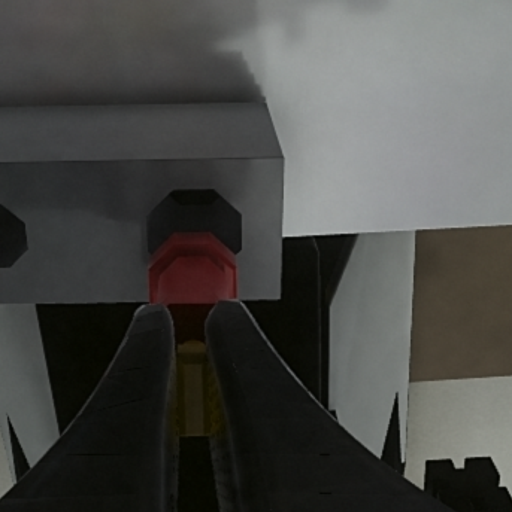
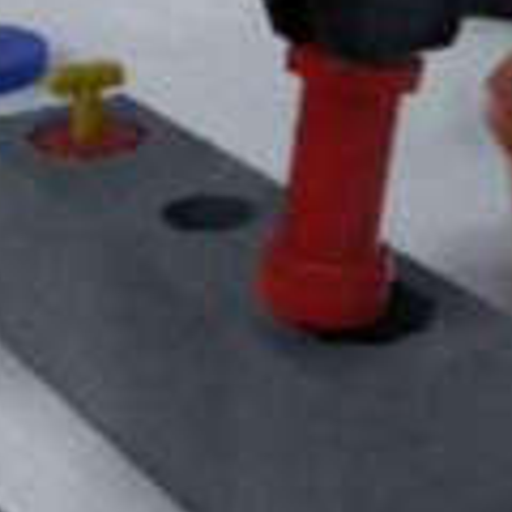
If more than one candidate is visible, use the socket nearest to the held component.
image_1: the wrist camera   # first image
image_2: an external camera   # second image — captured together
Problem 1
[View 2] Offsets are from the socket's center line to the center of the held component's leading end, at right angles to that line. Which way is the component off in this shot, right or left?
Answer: It's off to the left.
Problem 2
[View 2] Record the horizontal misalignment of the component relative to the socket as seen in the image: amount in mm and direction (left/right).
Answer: 7 mm left
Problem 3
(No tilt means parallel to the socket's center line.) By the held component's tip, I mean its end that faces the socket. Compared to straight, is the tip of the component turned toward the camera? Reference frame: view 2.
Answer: Yes
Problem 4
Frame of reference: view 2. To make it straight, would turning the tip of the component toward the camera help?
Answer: No
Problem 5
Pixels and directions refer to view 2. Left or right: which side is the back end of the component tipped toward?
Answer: Right
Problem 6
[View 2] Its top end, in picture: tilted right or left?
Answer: right
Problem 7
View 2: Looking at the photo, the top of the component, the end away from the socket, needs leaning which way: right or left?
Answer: left
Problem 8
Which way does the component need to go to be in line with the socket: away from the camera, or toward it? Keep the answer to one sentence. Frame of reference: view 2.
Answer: It needs to go away from the camera.
